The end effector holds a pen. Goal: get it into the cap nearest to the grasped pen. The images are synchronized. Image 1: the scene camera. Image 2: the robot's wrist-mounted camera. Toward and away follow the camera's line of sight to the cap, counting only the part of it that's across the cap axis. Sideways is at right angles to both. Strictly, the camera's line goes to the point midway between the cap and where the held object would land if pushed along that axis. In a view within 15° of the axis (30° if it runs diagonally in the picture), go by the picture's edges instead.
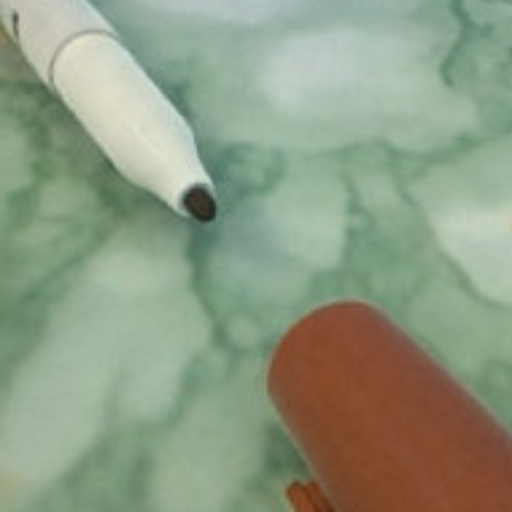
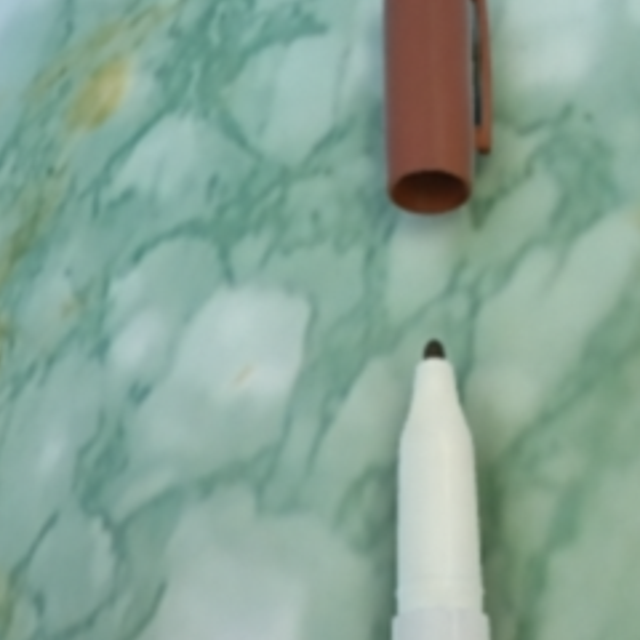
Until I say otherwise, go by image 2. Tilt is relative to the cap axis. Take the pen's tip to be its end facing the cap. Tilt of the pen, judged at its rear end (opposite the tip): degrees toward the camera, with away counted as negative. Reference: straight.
3°
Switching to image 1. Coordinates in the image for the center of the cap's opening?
(329, 359)
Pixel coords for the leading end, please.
(211, 217)
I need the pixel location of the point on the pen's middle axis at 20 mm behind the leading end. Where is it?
(130, 118)
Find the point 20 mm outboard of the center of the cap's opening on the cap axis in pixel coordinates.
(218, 224)
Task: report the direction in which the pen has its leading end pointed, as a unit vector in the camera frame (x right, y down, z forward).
[0.40, 0.48, -0.78]
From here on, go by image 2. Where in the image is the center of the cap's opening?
(429, 192)
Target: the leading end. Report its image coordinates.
(433, 340)
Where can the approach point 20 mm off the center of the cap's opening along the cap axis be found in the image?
(432, 335)
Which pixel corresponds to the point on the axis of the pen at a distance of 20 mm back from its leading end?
(437, 503)
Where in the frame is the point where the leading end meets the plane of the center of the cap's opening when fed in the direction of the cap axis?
(431, 191)
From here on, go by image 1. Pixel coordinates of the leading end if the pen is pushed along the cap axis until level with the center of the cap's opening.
(325, 358)
